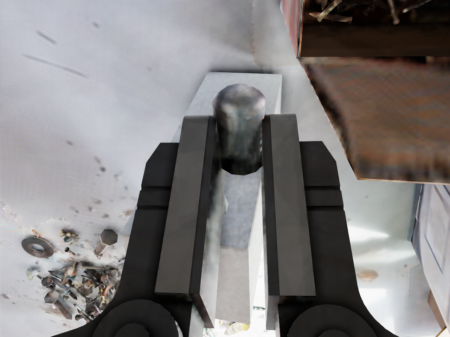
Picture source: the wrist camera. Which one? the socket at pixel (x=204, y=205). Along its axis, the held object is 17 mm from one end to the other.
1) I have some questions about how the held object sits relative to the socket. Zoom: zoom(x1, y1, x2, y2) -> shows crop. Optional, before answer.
zoom(110, 30, 390, 310)
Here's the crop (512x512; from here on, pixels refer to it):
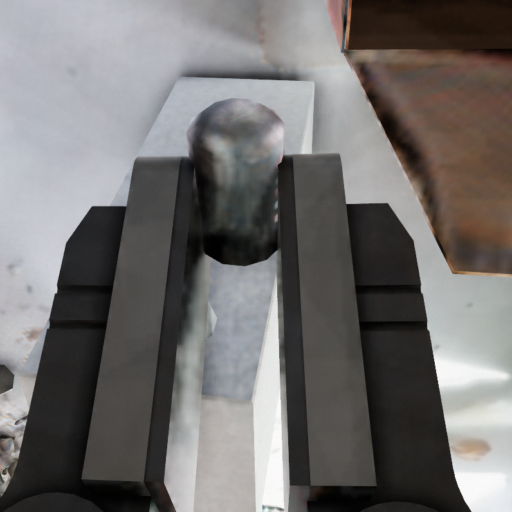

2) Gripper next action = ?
Swing the held object's back end 7 degrees away from the viewer, pivoting on its leading end. Shift the held object 0.0098 m to the left and 0.0035 m away from the viewer. Then push it straight in.

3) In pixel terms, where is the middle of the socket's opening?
x=172, y=321

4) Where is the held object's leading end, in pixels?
x=240, y=235

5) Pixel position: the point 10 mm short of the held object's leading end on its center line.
x=237, y=171

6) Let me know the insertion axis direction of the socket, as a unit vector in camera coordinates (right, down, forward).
[0.06, 0.78, 0.63]

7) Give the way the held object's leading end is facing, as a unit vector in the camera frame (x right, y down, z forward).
[0.07, 0.69, 0.72]

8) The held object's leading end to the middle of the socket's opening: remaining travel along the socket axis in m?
0.0171 m

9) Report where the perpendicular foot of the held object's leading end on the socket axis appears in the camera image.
x=159, y=224

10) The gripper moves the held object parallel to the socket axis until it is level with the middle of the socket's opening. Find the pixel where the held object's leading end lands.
x=244, y=333

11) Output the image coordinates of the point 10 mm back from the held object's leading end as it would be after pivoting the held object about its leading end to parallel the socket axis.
x=238, y=164
